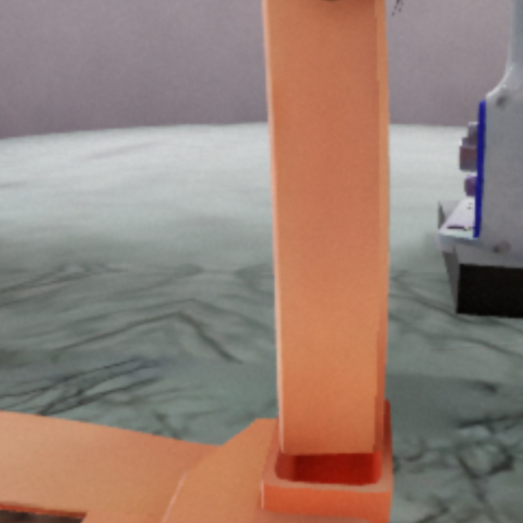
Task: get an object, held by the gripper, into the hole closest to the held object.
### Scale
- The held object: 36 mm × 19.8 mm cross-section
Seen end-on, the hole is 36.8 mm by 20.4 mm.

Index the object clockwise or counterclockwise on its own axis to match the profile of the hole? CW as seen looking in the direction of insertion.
clockwise
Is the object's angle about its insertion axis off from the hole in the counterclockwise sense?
Yes.
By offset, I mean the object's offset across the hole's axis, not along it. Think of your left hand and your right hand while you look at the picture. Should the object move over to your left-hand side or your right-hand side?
It should move over to the right-hand side.
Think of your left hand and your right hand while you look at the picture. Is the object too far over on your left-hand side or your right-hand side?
It's too far over on the left-hand side.
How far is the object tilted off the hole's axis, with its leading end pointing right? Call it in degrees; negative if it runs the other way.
1
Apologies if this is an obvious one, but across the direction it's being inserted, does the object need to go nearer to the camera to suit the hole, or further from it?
nearer
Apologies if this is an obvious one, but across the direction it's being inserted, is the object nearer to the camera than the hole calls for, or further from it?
further
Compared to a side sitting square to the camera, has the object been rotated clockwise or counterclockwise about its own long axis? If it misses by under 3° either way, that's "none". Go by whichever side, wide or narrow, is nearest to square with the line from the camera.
counterclockwise
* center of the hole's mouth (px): [332, 436]
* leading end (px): [325, 412]
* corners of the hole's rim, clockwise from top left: [291, 396], [381, 400], [383, 487], [270, 481]
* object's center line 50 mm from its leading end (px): [323, 176]
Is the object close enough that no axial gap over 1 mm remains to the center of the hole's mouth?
yes
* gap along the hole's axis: 0.2 mm
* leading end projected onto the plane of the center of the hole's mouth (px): [325, 413]
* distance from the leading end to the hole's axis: 10.5 mm
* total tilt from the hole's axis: 1°
